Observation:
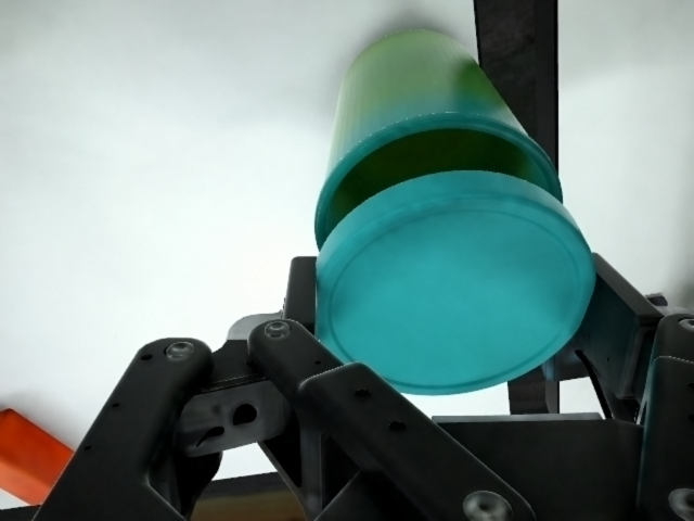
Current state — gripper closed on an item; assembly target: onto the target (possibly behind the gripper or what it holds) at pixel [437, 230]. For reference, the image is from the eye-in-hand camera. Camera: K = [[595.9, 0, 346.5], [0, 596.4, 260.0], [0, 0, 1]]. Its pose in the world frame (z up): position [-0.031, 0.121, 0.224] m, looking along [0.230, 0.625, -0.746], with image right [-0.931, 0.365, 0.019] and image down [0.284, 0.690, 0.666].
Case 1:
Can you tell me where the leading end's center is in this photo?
x=446, y=285
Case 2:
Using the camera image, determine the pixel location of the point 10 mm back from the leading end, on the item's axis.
x=453, y=311
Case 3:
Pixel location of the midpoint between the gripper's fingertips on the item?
x=438, y=271
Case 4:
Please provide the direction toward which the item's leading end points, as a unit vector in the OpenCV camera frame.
[-0.04, -0.65, 0.76]
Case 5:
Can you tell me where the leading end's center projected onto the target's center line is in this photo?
x=443, y=256
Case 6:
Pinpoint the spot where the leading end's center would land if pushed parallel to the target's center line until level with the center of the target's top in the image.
x=441, y=258
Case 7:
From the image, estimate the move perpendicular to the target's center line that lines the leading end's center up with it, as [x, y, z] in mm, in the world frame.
[-1.9, -10.4, 0.0]
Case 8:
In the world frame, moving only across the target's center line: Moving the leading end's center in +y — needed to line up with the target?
no
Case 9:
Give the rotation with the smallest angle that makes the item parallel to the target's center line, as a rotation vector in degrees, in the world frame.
[0, 1, 0]
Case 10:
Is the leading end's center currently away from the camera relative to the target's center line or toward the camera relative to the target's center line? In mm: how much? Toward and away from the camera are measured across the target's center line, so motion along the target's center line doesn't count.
10.6 mm away
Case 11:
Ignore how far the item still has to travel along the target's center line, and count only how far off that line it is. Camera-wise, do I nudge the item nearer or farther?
nearer
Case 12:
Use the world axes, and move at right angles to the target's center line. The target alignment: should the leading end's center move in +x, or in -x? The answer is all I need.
-x
